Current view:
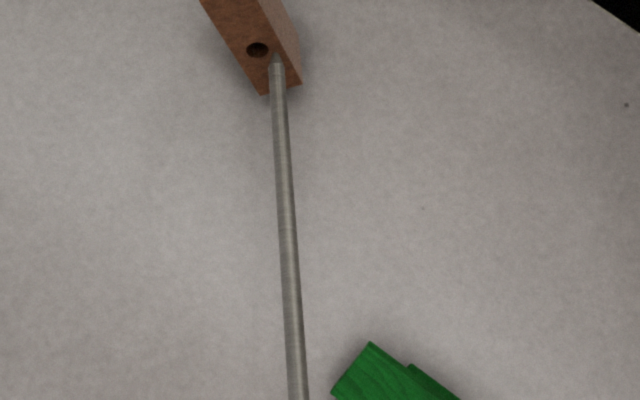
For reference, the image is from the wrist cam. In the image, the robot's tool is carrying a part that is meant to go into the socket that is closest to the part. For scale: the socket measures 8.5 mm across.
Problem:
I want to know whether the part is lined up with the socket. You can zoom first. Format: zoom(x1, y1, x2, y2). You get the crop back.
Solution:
zoom(210, 10, 320, 120)
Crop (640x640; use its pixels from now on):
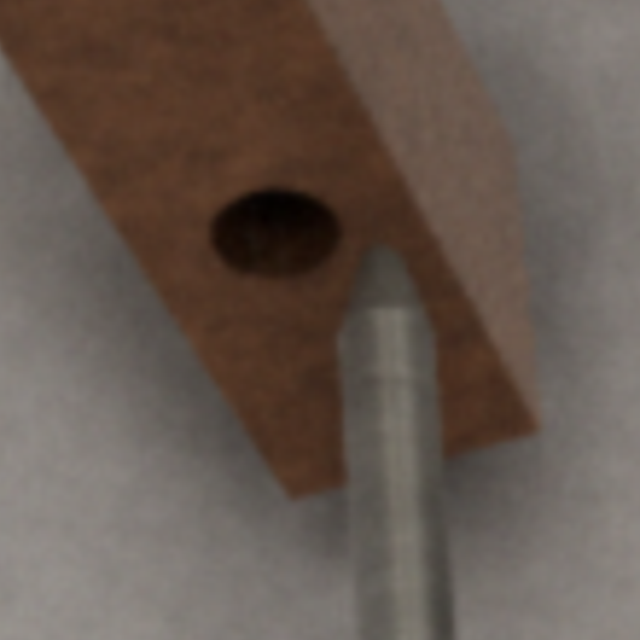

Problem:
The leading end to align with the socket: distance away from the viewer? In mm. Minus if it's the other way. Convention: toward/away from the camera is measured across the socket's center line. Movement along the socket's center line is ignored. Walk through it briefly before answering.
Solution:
Leading end at (380, 256), socket at (275, 234)
Gap along the axis ≈ 4.0 mm
Pushed straight in, it lands at (377, 209)
Its miss has a component of 19.3 px toward the viewer
Scale that way ≈ 10.54 px/mm
Offset = 19.3 / 10.54 = 1.8 mm
=> 1.8
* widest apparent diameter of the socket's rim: 130 px
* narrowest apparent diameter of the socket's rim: 88 px
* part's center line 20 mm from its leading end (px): (397, 498)
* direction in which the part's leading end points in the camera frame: [-0.08, -0.85, 0.52]
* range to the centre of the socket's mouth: 28.5 cm
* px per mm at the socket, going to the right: 15.4
